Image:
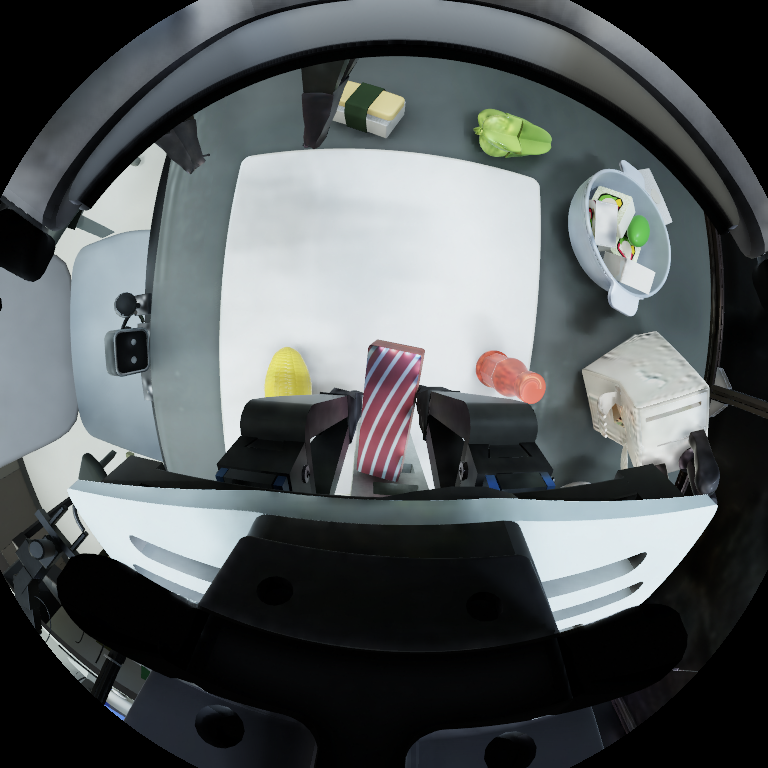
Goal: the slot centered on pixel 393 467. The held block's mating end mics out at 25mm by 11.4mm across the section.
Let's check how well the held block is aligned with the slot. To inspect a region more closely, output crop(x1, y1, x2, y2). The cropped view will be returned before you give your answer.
crop(290, 370, 480, 560)
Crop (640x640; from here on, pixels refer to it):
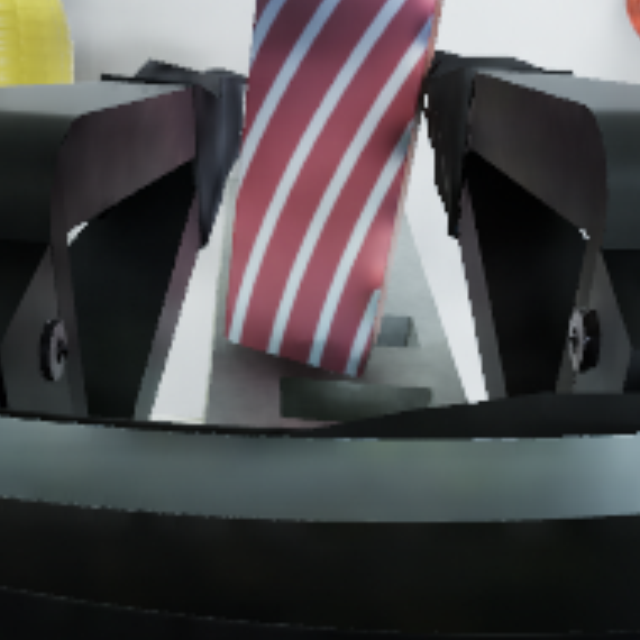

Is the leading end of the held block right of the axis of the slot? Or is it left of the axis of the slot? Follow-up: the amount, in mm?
8 mm left

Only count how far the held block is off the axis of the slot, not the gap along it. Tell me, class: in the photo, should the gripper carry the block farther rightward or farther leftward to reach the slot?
It should carry it farther rightward.

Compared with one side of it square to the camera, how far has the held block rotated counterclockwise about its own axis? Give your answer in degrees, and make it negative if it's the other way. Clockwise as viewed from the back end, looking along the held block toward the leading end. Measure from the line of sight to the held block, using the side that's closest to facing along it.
-11

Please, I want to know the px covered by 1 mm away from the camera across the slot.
2.5

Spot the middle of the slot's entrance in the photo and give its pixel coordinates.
(348, 326)

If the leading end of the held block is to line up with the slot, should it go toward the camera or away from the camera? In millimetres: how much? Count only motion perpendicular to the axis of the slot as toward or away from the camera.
12 mm away

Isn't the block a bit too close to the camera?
Yes

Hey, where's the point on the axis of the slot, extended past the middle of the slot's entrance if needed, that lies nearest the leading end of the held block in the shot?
(349, 316)

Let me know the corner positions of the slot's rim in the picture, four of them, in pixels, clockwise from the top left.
(278, 304), (412, 316), (421, 348), (278, 337)

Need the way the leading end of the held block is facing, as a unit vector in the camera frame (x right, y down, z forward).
[-0.12, 0.90, 0.42]

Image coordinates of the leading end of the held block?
(301, 340)

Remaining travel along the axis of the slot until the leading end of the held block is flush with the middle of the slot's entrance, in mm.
2 mm

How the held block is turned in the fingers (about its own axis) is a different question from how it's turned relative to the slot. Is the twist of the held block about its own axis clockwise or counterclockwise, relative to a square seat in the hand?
Clockwise

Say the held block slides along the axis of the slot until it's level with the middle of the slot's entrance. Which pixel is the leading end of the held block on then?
(299, 352)

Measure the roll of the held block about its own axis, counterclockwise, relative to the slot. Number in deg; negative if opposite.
-17

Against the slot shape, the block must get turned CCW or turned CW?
CCW

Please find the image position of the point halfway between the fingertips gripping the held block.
(335, 87)

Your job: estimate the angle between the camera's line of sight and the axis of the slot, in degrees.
62

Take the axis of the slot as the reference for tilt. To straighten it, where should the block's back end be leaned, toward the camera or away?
It should be leaned away from the camera.

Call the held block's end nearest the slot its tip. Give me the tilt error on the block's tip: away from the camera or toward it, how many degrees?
Away from the camera, 12°

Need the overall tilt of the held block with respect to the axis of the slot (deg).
12

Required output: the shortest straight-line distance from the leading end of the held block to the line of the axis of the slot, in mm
14
